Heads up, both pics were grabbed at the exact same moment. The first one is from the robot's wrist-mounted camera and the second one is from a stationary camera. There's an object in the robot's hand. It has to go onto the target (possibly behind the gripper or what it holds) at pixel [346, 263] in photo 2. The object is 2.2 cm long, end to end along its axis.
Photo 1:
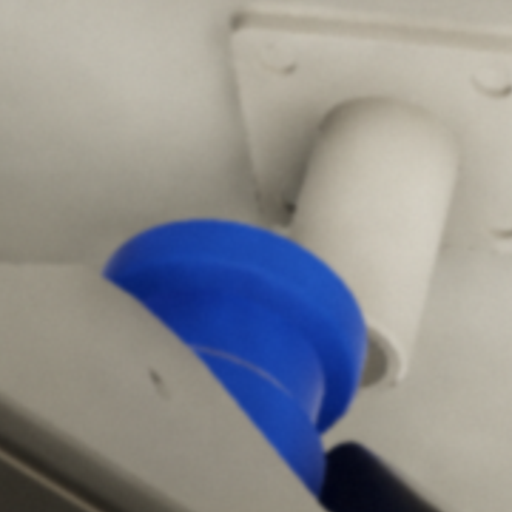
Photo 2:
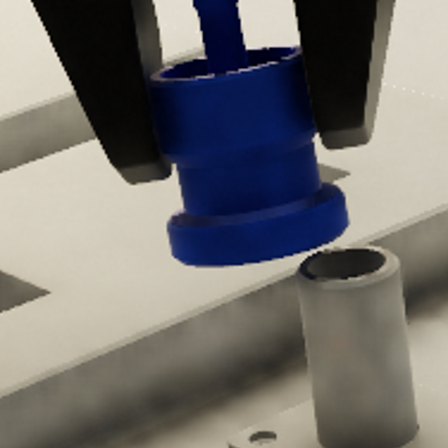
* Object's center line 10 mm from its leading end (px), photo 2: (238, 123)
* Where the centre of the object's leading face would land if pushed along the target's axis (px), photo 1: (241, 286)
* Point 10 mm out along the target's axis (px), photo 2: (332, 146)
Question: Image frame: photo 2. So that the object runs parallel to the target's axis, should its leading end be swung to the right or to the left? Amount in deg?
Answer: 2.8° left
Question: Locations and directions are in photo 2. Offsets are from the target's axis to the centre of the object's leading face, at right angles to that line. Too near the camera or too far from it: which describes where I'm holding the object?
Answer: Too far from it.
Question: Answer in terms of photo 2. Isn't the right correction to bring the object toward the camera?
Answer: Yes
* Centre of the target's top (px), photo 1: (330, 354)
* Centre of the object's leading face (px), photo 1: (232, 317)
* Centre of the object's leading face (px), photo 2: (261, 243)
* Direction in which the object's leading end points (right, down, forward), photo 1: [0.23, -0.66, 0.71]
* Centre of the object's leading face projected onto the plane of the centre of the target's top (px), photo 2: (264, 266)
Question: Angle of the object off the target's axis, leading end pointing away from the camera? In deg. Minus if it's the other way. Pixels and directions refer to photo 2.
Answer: -8.8
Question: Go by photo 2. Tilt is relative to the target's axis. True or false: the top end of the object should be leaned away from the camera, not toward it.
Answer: False
